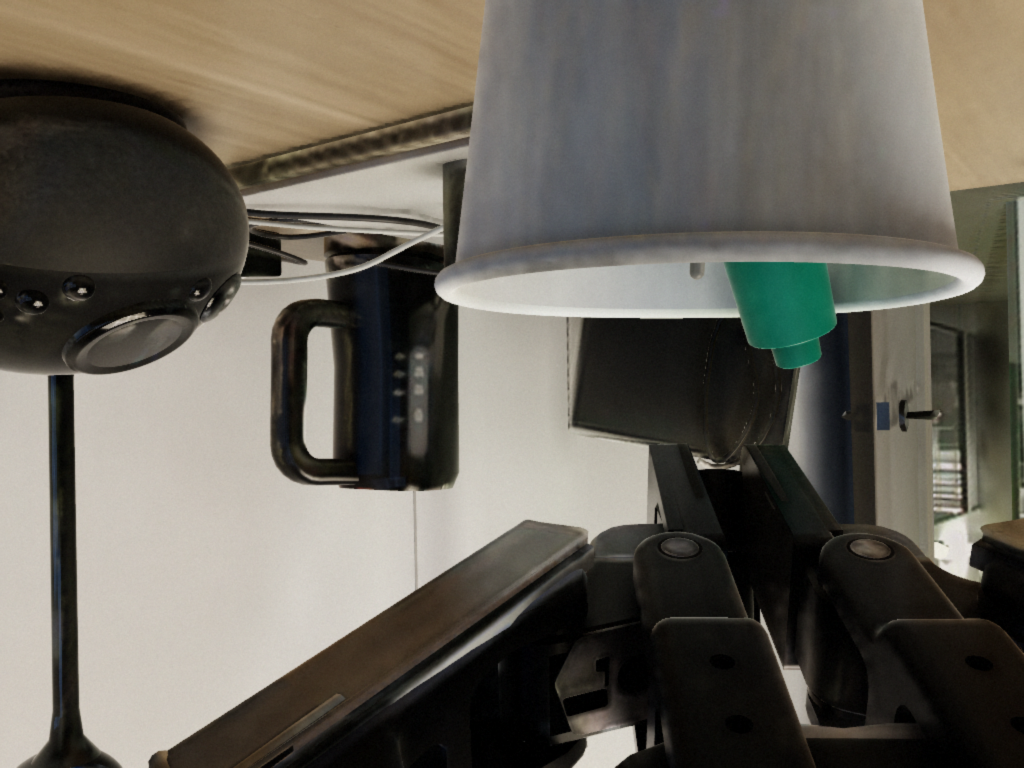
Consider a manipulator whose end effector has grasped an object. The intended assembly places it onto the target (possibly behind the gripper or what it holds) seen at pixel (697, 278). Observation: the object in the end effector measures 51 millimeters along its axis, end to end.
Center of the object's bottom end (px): (710, 476)
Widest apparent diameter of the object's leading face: 70 px
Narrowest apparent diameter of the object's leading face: 15 px
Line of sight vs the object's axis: 78 deg
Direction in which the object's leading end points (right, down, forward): [0.01, -0.95, 0.31]
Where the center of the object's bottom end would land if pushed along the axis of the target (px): (707, 281)
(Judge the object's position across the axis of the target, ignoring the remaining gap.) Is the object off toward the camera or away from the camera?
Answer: away from the camera
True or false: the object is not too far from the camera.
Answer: False
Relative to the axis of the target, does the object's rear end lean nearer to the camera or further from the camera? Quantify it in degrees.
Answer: Nearer, 18 deg
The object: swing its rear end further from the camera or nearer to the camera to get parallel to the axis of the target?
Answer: Further
